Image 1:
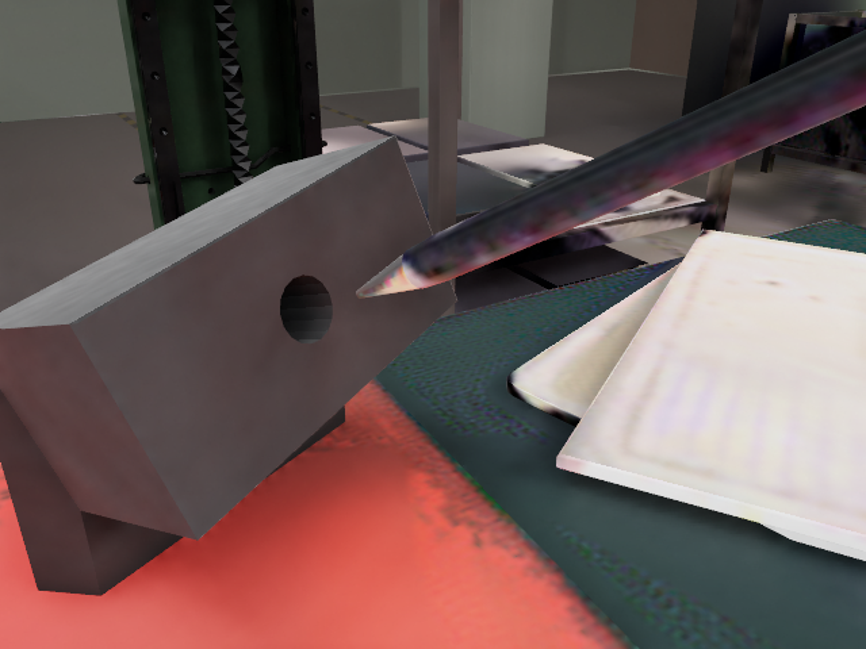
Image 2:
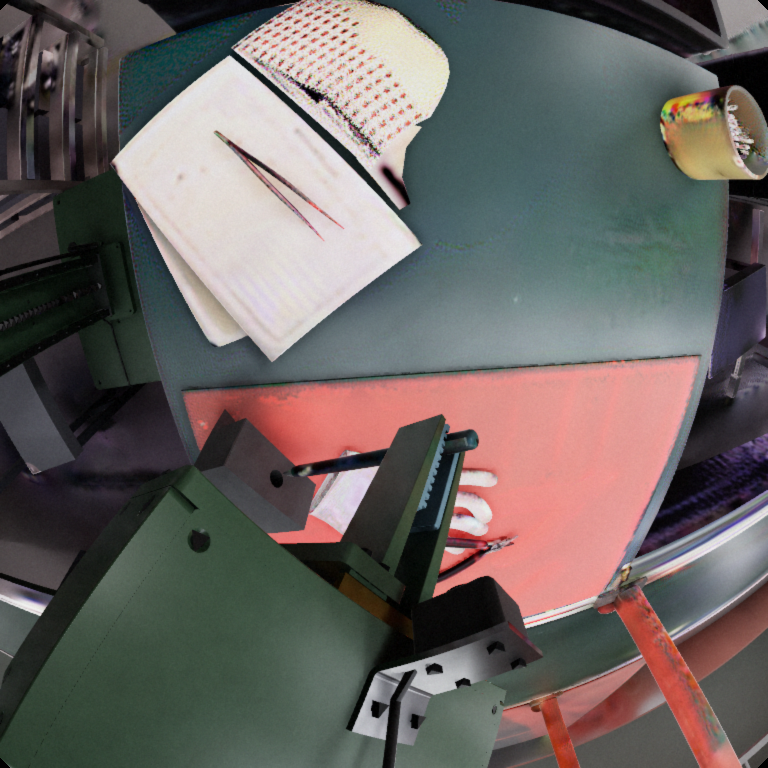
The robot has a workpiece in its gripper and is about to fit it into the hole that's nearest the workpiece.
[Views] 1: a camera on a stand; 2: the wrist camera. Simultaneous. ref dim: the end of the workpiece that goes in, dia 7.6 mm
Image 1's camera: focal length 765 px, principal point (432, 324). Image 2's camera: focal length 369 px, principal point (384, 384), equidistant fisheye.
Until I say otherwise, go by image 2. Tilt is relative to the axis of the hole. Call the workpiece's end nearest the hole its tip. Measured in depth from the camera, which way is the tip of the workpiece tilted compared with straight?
Away from the camera
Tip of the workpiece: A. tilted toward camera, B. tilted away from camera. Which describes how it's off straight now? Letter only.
B
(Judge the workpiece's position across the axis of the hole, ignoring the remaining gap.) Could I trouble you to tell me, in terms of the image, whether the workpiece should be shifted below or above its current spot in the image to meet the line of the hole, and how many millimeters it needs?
Below, 2.2 mm
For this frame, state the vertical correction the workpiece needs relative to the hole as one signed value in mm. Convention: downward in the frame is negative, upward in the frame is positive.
-2.2 mm
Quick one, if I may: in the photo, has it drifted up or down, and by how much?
Up, 2.2 mm
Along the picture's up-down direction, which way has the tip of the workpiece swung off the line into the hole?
Upward
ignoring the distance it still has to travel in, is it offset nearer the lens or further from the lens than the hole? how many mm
nearer the lens, 3.1 mm
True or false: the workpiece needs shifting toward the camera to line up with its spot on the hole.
False
